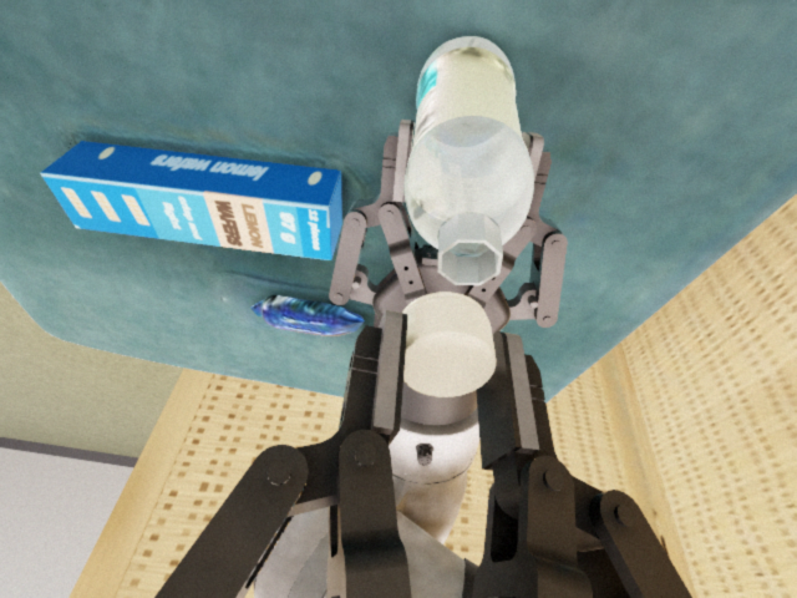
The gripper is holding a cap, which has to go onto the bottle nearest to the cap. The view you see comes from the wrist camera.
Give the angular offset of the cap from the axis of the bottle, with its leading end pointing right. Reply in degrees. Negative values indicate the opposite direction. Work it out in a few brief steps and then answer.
Leading end at (442, 325)
10 mm back along its center line: (444, 347)
If it were straight, that would be at (441, 350)
The difference has a component of 3.0 px right
At about 3.14 px/mm, that's 3.0 / 3.14 = 1.0 mm
Its rear end leans asin(1.0 / 10) = 6° that way, so its leading end points left
=> -6

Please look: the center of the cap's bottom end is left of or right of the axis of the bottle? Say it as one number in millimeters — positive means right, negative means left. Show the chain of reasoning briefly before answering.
Leading end at (442, 325), bottle at (469, 264)
Gap along the axis ≈ 29.2 mm
Pushed straight on, it lands at (444, 265)
Its miss has a component of 25.4 px left
Scale that way ≈ 2.64 px/mm
Offset = 25.4 / 2.64 = 9.6 mm
=> -9.6

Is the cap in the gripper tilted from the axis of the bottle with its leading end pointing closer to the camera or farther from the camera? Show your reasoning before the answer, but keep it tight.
Leading end at (442, 325)
10 mm back along its center line: (444, 347)
If it were straight, that would be at (441, 350)
The difference has a component of 2.7 px closer to the camera
At about 1.76 px/mm, that's 2.7 / 1.76 = 1.5 mm
Its rear end leans asin(1.5 / 10) = 9° that way, so its leading end points farther from the camera
=> Farther
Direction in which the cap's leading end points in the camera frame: [0.01, -0.64, 0.77]
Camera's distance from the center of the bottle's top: 15.8 cm
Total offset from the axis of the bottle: 9.6 mm
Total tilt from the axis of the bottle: 10°
